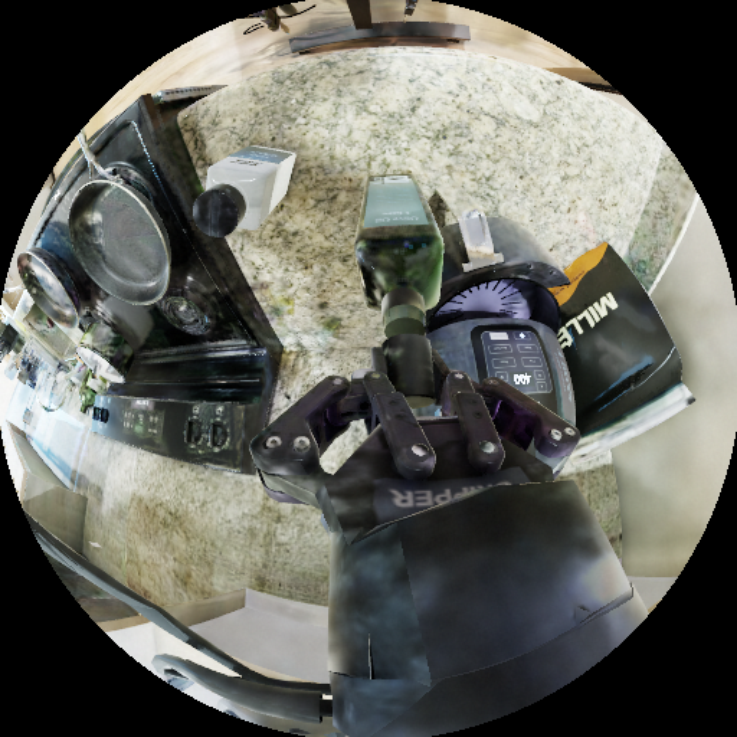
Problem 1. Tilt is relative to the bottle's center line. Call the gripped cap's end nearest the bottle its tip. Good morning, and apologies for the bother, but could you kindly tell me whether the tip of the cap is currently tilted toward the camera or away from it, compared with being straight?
Toward
